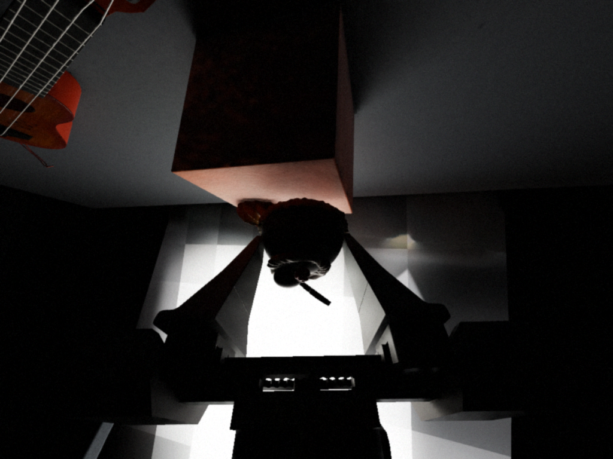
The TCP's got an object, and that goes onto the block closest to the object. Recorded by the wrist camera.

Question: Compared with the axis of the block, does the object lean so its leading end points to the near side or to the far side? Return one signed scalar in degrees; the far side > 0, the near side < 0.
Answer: 21
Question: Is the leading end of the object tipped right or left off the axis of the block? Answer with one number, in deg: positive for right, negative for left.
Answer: -1
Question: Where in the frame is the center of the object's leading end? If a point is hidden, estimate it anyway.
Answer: [303, 225]
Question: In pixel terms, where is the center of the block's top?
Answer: [278, 196]
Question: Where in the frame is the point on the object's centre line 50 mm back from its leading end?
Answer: [302, 292]
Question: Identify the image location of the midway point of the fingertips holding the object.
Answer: [305, 237]
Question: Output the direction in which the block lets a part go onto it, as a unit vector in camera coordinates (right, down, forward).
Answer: [0.06, -0.98, 0.20]
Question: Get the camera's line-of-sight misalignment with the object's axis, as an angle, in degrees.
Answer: 57°
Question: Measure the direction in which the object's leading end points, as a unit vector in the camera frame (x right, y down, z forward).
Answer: [0.00, -0.84, 0.54]
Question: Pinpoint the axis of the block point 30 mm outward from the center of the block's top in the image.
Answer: [275, 235]
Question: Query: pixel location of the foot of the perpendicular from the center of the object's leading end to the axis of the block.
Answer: [276, 223]
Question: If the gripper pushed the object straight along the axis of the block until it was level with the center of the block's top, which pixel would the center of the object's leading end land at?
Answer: [305, 198]
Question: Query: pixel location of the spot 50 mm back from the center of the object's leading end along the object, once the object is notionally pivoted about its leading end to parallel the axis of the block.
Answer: [298, 295]
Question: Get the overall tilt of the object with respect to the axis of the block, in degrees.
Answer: 21°
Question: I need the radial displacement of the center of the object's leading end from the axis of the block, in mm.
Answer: 20.2 mm
